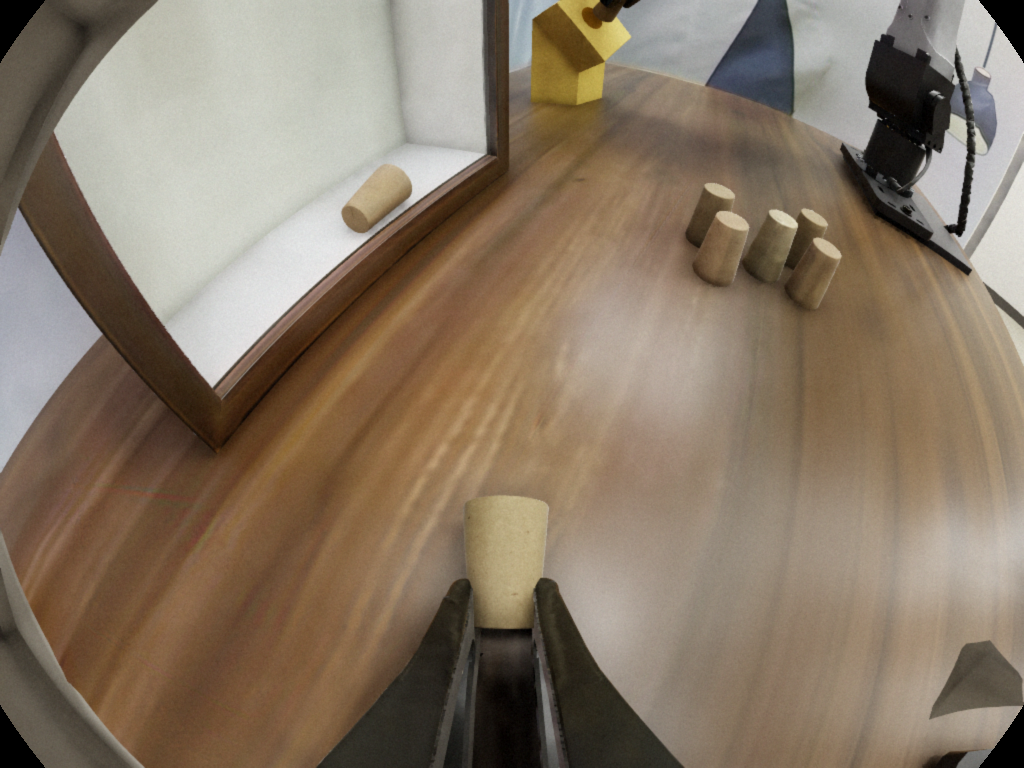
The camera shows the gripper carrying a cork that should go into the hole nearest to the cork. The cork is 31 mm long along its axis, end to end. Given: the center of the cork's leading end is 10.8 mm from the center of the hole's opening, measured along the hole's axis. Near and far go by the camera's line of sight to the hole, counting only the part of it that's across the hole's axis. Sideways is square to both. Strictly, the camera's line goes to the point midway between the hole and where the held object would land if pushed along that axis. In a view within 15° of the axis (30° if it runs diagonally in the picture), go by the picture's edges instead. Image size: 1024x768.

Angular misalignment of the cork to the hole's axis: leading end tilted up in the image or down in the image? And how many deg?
down, 18.2°
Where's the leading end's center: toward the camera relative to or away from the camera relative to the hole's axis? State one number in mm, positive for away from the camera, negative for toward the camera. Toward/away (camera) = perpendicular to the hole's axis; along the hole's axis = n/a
3.6
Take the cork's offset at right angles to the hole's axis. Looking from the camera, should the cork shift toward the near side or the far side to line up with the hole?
Near side
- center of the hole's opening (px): (592, 17)
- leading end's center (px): (603, 14)
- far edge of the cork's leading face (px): (609, 10)
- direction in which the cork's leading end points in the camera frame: [-0.26, -0.13, 0.96]
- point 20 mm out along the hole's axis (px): (607, 10)
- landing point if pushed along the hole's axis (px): (595, 18)
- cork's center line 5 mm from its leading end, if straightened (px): (607, 12)
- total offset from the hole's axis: 3.9 mm
